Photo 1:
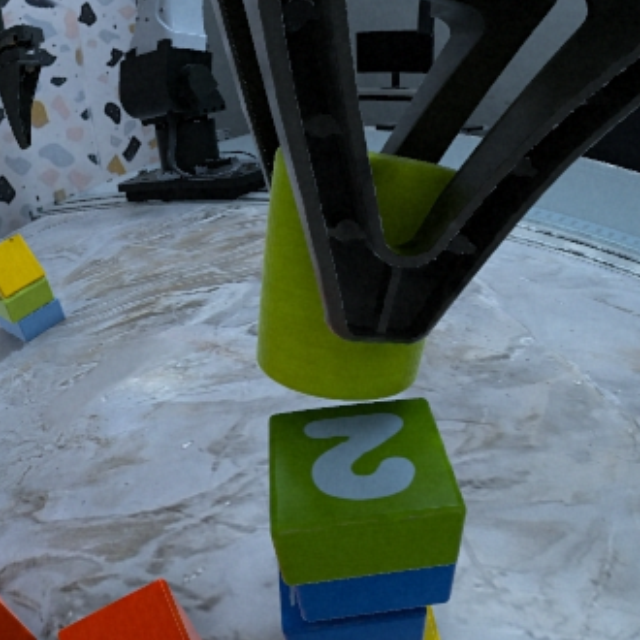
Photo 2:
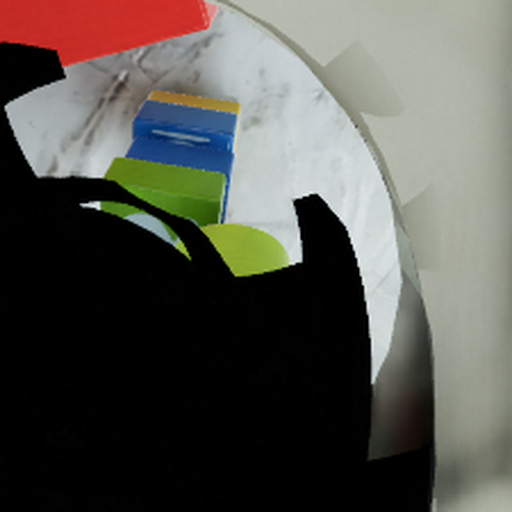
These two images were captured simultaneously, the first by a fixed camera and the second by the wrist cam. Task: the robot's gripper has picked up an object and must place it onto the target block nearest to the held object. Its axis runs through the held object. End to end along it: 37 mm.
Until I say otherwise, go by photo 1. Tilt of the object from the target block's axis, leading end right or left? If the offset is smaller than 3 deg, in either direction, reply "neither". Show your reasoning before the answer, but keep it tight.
Leading end at (336, 364)
30 mm back along its center line: (364, 198)
If it were straight, that would be at (326, 201)
The difference has a component of 39.3 px right
At about 6.77 px/mm, that's 39.3 / 6.77 = 5.8 mm
Its rear end leans asin(5.8 / 30) = 11° that way, so its leading end points left
So: left
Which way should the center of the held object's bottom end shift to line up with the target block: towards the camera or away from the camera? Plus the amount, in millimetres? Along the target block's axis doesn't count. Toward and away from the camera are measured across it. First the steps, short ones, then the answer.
Photo 1: leading end at (336, 364), target block at (358, 453)
Photo 2: leading end at (229, 263), target block at (157, 241)
Let g be the gap along the axis, d the offset away from photo 1's camera, and s the offset to the right in photo 1
s ≈ -2.6 mm
In photo 1 it looks 16.2 mm out along the axis: 0.75 g + 0.67 d + 0.01 s = 16.2
In photo 2 it looks 17.7 mm across the axis (right is positive): 0.99 d + 0.16 s = 17.7
Solving: g = 5.3 mm, d = 18.3 mm
So: towards, 18.3 mm
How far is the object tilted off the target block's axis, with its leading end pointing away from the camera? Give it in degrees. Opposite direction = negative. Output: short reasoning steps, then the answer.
If it were straight, the object would be seen about 58° from end-on
It's seen about 65° from end-on
Its rear end leans 65 - 58 = 7° away from the camera, so its leading end points towards the camera
So: -7
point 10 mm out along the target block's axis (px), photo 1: (355, 402)
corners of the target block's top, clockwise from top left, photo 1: (266, 412), (427, 393), (471, 507), (270, 535)
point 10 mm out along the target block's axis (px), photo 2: (148, 267)
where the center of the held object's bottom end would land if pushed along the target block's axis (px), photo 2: (232, 249)
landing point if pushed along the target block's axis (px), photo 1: (338, 389)
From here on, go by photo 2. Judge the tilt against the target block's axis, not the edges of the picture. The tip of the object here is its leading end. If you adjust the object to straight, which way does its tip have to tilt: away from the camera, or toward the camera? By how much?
Away from the camera, 11 degrees
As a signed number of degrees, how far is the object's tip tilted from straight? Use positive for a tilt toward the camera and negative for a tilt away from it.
+11°
